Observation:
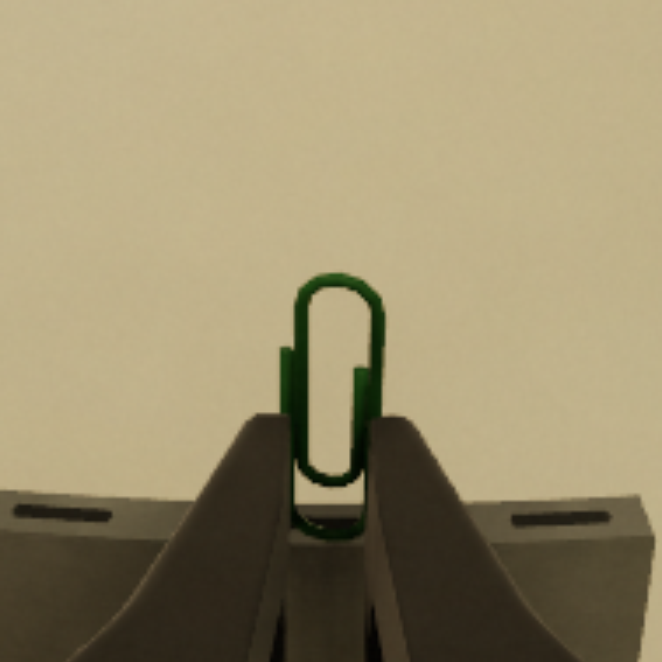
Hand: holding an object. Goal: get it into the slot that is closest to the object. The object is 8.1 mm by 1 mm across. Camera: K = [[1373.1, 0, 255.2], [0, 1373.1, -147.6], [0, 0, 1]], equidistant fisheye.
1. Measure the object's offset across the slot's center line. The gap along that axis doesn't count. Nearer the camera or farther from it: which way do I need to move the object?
Farther from it.
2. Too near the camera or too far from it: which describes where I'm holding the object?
Too near the camera.
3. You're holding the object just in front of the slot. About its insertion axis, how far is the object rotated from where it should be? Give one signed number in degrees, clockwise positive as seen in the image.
+11°
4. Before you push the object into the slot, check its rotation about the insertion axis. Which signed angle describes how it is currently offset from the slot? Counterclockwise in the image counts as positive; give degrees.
-11°
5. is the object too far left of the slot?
no
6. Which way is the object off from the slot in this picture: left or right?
right
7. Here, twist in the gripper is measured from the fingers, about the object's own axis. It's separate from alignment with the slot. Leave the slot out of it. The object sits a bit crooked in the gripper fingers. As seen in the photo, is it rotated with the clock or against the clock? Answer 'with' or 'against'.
with
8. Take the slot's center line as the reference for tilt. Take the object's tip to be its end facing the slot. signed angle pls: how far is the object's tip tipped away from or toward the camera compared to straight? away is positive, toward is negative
+15°
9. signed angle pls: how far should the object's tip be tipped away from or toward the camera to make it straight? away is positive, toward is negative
-15°
